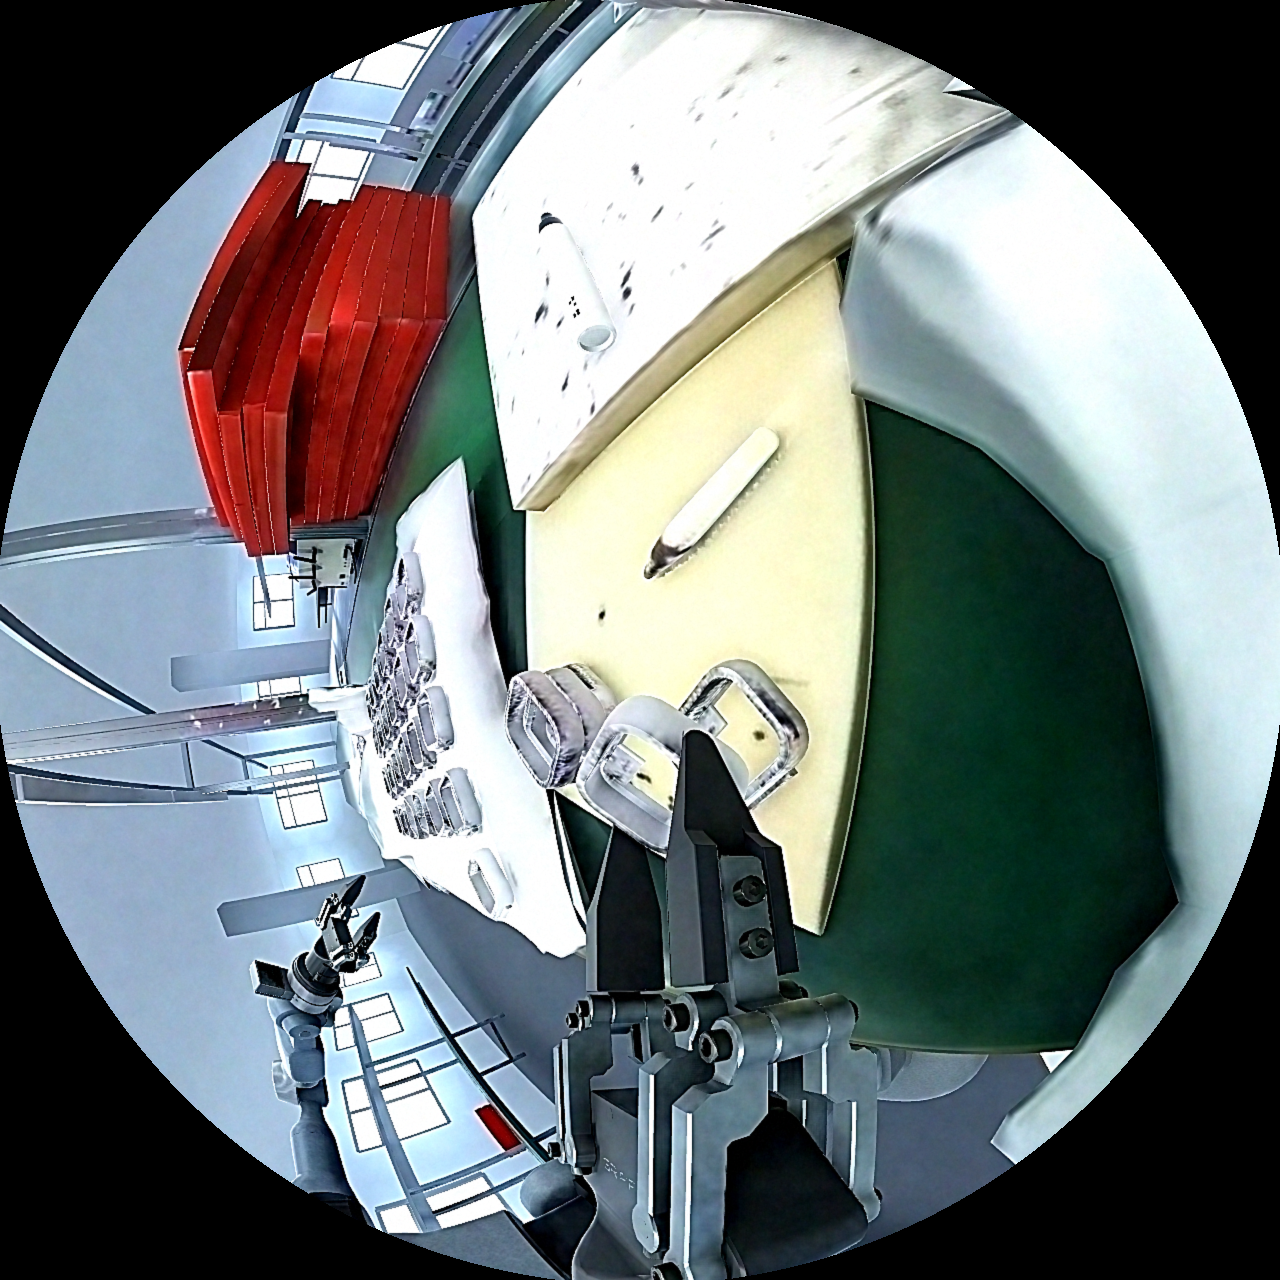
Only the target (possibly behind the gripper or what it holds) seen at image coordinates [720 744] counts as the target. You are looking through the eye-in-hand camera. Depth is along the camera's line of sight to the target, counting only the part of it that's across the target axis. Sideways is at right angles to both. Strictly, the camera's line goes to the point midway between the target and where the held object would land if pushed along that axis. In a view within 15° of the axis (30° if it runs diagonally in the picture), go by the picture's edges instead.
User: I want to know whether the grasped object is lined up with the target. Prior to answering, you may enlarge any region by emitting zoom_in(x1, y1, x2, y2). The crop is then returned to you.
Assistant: zoom_in(520, 590, 890, 960)
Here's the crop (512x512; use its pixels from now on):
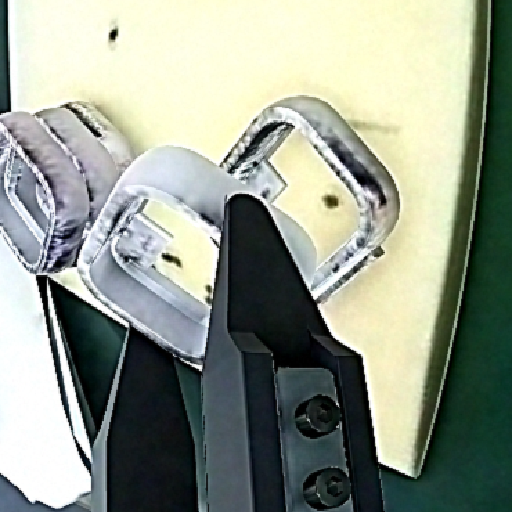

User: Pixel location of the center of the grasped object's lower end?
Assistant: (198, 251)

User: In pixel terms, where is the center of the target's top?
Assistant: (276, 213)

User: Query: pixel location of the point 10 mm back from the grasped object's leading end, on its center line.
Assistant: (177, 282)

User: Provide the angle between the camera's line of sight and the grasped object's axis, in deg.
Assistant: 52

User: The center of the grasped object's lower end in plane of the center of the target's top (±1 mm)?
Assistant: No

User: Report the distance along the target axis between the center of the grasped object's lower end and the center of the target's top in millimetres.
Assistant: 25.6 mm

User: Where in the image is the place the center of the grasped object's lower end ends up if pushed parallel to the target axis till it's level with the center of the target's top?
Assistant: (272, 219)

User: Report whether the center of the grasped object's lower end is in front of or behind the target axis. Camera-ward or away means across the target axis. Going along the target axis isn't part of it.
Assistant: Behind

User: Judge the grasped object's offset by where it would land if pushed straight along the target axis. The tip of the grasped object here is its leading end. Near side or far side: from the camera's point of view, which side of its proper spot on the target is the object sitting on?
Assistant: Far side

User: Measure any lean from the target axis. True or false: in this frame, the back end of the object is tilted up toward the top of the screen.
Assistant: False

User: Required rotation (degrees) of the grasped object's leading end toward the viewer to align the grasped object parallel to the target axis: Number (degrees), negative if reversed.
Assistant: 2
